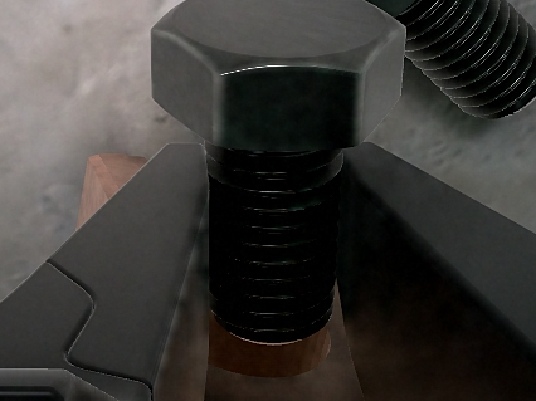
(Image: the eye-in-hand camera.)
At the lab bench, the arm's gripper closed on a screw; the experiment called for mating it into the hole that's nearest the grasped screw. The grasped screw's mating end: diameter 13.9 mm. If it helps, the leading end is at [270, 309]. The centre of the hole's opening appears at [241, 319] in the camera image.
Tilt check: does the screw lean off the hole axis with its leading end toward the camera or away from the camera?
Away
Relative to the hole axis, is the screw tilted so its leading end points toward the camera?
No
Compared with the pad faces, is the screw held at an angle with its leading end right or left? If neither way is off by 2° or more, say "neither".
neither
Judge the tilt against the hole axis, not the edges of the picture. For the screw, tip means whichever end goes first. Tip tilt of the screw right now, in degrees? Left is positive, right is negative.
-9.7°
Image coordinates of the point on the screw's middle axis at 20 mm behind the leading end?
[276, 145]
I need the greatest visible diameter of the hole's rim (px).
182 px
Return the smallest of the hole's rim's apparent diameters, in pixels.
98 px
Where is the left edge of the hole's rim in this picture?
[155, 294]
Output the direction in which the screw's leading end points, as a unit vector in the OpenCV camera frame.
[0.03, 0.93, 0.37]
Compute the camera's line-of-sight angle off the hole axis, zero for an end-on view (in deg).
57.8°
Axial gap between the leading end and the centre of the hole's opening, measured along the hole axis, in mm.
1.9 mm
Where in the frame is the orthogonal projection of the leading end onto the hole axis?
[245, 304]
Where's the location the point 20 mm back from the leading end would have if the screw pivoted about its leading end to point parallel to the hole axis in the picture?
[311, 143]
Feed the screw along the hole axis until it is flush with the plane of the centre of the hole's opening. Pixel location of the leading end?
[266, 325]
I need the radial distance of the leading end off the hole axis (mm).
2.7 mm
